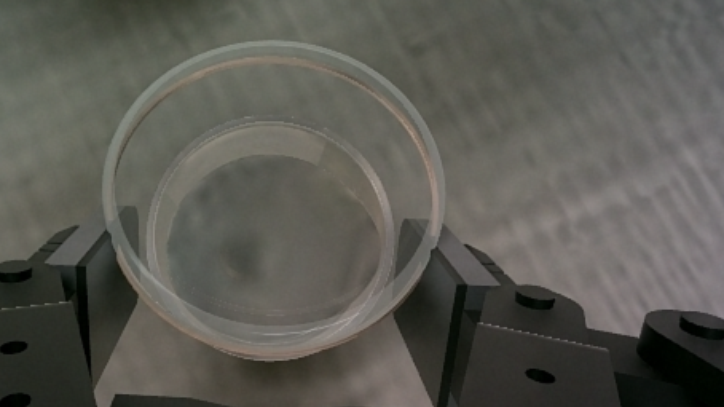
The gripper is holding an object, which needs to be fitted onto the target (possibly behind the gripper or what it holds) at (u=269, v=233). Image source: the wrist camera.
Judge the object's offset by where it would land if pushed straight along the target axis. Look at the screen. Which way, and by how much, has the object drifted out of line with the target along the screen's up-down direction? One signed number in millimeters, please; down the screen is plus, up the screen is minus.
-4 mm

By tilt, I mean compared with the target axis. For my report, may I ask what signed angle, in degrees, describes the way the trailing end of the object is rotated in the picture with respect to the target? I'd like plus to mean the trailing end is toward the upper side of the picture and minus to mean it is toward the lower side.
+15°

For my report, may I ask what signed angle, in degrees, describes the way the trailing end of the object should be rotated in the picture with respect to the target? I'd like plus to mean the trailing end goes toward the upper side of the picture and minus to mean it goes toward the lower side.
-15°

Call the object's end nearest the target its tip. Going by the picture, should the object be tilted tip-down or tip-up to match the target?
tip-up
